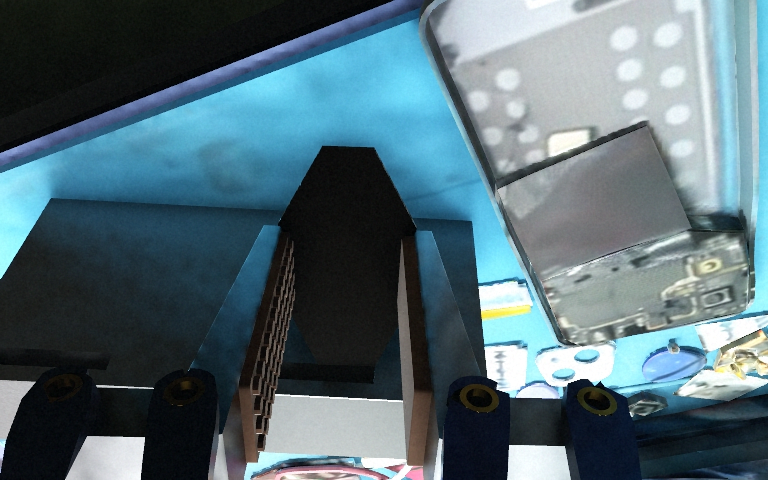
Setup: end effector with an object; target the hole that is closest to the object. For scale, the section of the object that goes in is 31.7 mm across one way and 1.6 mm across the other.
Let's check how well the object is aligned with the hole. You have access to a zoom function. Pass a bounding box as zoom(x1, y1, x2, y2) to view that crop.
zoom(200, 90, 540, 430)
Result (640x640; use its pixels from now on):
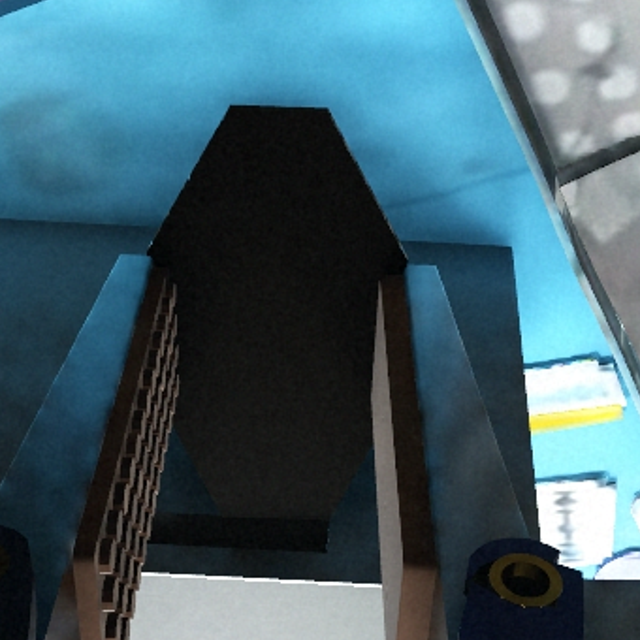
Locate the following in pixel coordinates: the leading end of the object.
[276, 514]
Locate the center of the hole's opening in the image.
[211, 530]
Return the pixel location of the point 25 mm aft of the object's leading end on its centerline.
[276, 375]
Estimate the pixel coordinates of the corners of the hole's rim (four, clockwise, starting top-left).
[97, 508], [328, 520], [327, 552], [90, 540]
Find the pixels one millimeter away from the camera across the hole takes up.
5.8
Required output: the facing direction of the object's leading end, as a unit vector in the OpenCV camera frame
[-0.04, 0.88, 0.48]
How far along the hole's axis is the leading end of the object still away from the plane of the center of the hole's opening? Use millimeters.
4 mm
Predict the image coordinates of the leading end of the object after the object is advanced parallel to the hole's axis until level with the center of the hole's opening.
[276, 529]
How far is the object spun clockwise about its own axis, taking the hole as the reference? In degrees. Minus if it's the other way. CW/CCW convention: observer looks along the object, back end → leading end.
-1
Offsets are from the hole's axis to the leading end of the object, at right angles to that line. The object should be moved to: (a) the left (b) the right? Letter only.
a
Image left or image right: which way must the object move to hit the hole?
Image left
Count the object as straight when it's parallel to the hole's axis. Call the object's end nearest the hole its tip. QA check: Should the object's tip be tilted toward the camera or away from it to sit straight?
The tip should be tilted 18° away from the camera.
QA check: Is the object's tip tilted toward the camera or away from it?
The tip is tilted 18° toward the camera.
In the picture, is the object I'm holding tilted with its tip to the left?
Yes
